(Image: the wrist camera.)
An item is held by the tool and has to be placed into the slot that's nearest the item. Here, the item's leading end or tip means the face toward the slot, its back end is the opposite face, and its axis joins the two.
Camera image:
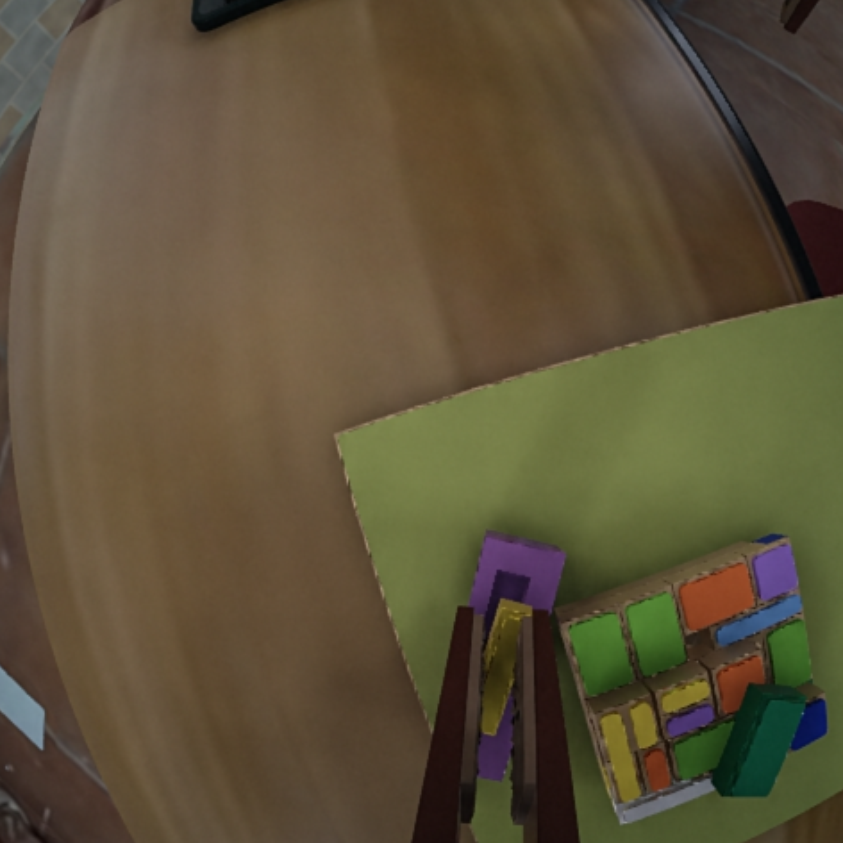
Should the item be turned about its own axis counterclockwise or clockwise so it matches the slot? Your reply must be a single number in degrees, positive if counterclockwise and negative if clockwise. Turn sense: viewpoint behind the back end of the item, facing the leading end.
3
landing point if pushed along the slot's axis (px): (497, 653)
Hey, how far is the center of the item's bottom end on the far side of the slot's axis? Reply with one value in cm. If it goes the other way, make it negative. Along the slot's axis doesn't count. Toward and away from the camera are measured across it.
0.53
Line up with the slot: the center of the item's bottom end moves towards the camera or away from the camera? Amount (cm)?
0.53 cm towards
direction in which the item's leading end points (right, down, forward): [0.02, 0.00, 1.00]
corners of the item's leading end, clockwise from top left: (501, 597), (531, 606), (494, 719), (465, 711)
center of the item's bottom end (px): (497, 661)
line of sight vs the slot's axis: 16°
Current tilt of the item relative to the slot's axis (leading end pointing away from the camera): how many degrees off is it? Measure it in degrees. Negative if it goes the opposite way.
-1
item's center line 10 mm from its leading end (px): (498, 675)
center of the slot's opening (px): (498, 634)
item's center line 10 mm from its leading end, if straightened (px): (498, 675)
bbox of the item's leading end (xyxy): [465, 597, 531, 719]
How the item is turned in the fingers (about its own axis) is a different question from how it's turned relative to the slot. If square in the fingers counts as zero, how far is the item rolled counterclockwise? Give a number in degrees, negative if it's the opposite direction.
-13
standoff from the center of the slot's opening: 0.60 cm
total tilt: 1°
